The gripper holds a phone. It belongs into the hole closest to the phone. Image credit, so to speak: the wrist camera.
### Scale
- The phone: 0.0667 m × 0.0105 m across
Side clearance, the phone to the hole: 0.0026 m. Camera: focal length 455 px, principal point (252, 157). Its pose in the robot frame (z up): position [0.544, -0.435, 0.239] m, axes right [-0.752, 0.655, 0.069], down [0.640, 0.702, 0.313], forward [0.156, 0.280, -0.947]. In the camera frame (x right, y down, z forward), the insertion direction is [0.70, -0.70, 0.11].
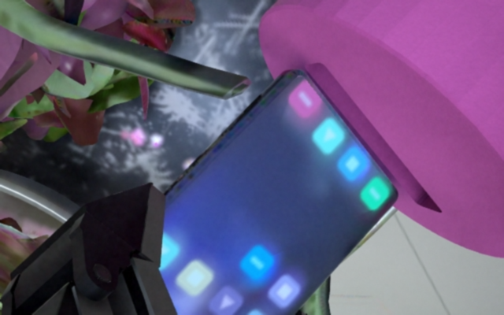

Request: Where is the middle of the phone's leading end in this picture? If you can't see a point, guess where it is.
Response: (348, 133)
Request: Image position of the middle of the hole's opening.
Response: (374, 141)
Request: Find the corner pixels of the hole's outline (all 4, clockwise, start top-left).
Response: (302, 65), (321, 61), (444, 214), (417, 204)
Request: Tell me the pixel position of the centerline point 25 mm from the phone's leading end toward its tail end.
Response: (302, 182)
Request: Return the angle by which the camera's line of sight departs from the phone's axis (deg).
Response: 72
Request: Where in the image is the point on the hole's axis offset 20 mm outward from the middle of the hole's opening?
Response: (336, 181)
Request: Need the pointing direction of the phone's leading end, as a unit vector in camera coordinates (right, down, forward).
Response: [0.69, -0.71, 0.13]
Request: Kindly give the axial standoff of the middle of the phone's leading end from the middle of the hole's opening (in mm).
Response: 3
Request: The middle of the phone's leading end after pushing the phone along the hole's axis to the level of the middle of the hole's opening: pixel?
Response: (353, 127)
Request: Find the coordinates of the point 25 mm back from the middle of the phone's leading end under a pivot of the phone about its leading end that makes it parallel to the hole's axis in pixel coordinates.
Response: (301, 181)
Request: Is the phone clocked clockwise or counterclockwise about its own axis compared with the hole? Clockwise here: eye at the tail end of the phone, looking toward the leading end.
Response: clockwise
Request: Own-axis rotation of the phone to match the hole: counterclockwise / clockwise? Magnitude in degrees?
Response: 5° counterclockwise
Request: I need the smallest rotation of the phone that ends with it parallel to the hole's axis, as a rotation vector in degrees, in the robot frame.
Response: [0, 1, -1]
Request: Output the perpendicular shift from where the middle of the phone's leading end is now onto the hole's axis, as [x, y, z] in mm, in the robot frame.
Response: [-2.2, 5.9, 7.6]
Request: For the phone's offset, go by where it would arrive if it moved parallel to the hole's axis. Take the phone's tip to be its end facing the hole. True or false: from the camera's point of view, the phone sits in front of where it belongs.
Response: False
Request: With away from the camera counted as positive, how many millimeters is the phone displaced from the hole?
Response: 5 mm
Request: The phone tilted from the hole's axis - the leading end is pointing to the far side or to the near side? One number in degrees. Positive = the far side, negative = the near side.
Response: +1
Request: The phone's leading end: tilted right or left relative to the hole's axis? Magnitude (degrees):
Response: 1° left
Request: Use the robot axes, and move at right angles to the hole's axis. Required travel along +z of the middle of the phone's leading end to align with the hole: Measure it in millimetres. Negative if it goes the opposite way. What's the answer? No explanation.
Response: +8
